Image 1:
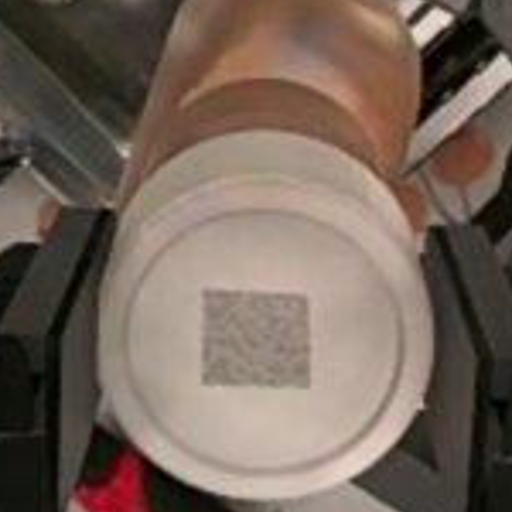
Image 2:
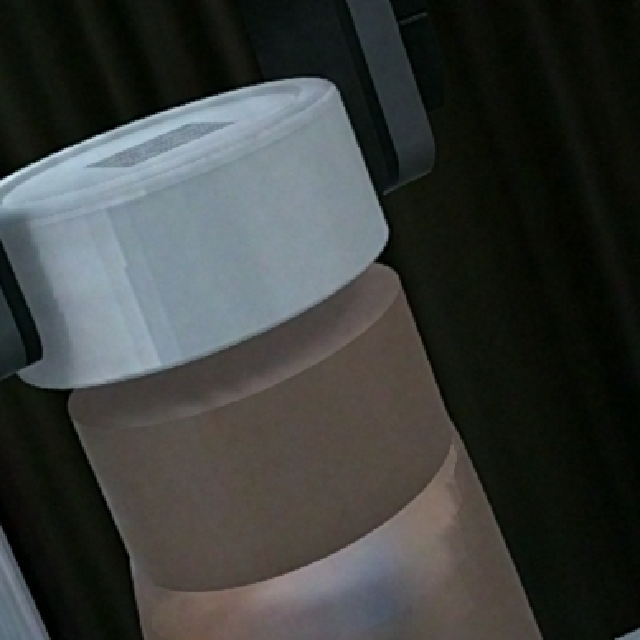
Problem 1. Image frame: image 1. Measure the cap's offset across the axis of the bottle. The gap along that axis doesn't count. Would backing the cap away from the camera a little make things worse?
Yes
